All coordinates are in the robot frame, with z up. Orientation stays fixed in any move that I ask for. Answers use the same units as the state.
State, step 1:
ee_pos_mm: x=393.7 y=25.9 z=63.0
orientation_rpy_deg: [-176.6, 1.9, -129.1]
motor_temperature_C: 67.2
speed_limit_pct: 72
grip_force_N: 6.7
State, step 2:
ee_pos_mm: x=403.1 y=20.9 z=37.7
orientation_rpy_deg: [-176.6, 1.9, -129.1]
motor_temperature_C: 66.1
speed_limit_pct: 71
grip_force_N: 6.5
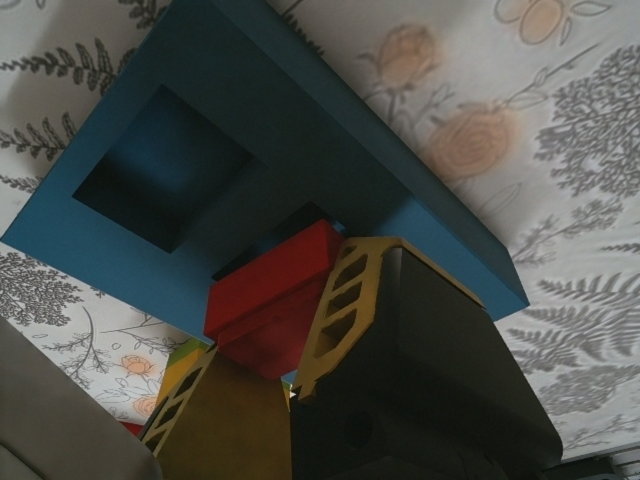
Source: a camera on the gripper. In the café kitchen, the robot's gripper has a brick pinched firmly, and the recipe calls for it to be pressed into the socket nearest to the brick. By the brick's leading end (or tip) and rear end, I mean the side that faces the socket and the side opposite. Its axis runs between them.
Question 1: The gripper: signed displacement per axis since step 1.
x=9.4 y=-5.0 z=-25.3

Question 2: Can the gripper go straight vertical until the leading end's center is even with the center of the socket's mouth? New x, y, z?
x=403.1 y=20.9 z=32.3
